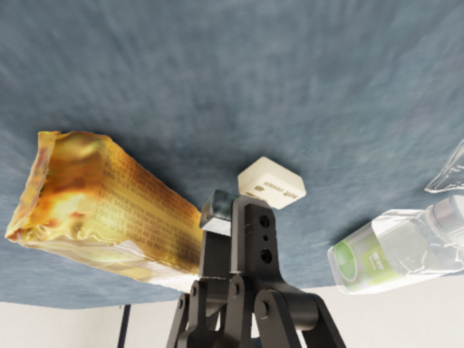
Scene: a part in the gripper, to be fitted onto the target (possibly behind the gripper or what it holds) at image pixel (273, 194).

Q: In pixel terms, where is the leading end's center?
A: [235, 204]

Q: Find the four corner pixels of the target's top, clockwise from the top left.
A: [238, 194], [266, 174], [307, 195], [279, 210]

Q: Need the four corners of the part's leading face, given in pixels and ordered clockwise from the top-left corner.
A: [216, 187], [272, 204], [251, 218], [202, 204]

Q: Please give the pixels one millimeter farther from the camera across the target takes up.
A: 0.8

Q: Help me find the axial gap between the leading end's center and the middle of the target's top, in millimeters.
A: 8 mm

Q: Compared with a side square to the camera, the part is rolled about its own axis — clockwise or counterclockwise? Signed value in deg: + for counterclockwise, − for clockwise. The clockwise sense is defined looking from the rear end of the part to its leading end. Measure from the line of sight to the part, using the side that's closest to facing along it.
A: -22

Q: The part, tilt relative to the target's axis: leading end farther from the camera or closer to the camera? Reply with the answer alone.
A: Closer

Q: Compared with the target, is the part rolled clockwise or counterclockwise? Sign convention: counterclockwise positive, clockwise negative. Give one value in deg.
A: +15

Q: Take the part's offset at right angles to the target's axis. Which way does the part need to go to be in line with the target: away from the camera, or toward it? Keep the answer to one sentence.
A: It needs to go away from the camera.

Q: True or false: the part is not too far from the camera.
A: True

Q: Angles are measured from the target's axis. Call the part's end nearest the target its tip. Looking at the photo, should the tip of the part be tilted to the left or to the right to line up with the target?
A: To the left.

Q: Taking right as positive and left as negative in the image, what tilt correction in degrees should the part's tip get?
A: -10°
